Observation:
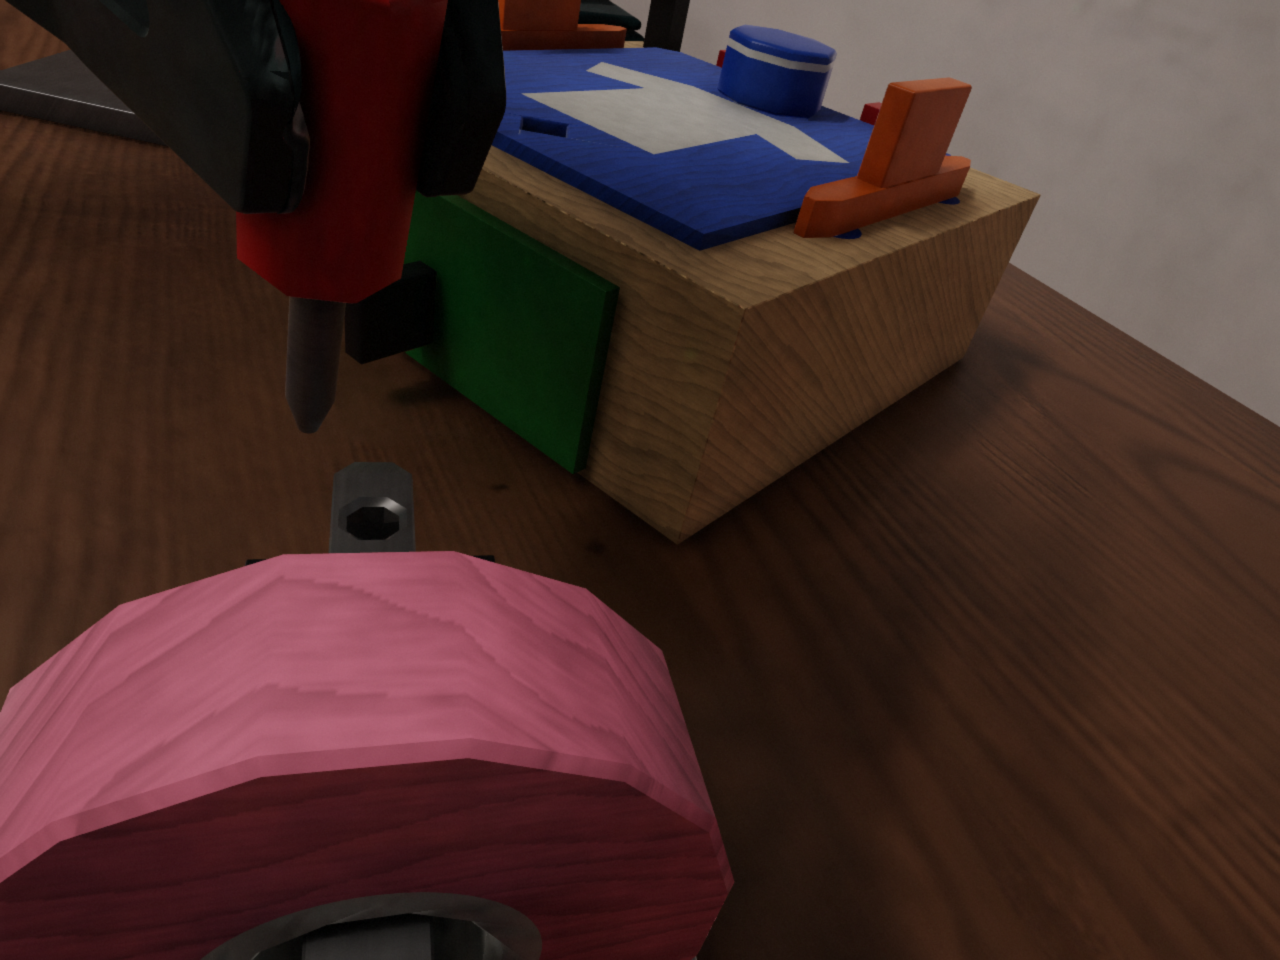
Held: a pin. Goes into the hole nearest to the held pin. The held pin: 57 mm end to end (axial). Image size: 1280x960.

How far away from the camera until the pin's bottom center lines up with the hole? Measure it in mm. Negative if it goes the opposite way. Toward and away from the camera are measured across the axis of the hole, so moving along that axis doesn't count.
0.2

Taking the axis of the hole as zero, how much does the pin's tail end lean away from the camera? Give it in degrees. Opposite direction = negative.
-15.2

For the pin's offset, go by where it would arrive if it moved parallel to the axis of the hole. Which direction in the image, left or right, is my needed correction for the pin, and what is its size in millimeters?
Right, 7.7 mm

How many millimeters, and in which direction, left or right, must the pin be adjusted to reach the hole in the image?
7.7 mm, right

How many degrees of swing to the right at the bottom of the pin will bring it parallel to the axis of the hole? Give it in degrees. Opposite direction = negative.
5.1

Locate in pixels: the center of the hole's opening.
[373, 517]

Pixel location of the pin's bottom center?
[308, 427]

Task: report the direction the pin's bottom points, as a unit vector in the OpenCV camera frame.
[-0.34, 0.59, 0.73]

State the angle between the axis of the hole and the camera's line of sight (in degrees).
49.0 degrees

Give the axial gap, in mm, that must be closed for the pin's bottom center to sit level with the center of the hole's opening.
15.4 mm

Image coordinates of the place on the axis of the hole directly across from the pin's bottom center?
[373, 426]

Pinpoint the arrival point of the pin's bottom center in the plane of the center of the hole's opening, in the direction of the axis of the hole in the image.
[313, 521]
